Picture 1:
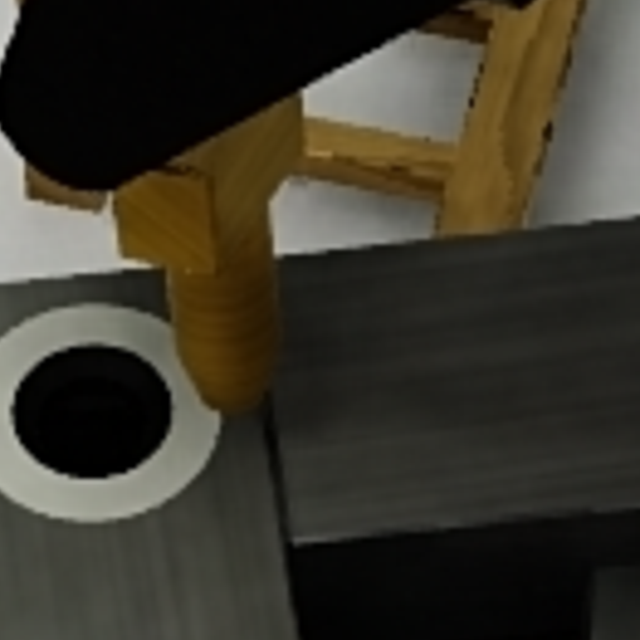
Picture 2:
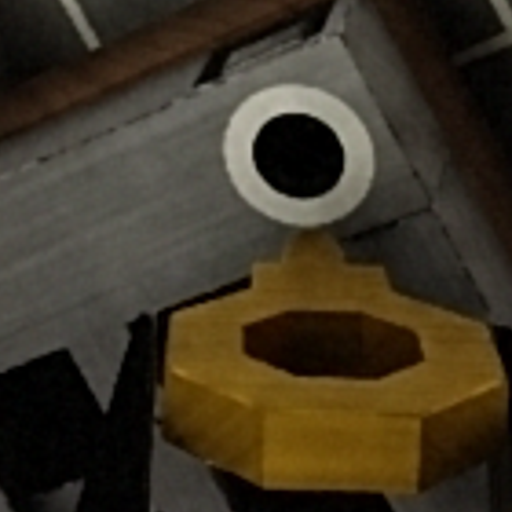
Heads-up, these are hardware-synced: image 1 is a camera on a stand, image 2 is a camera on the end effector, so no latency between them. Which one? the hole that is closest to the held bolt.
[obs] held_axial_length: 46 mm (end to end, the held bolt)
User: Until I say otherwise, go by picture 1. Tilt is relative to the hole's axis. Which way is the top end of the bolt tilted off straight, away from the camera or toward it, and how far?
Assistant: Away from the camera, 16 degrees
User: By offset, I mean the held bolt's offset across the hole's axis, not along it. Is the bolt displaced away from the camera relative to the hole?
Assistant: No
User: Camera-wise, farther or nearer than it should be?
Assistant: Nearer
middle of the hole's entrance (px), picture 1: (92, 411)
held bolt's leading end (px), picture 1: (233, 395)
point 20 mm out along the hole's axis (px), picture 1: (84, 203)
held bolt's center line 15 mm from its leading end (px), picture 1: (211, 182)
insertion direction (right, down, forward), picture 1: [0.09, 0.46, 0.88]
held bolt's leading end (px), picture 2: (310, 247)
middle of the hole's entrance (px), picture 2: (298, 156)
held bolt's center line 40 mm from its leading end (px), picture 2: (336, 420)
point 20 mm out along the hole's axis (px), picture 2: (254, 255)
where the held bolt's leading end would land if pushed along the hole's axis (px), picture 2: (316, 231)
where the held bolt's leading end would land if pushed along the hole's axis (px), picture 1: (232, 428)
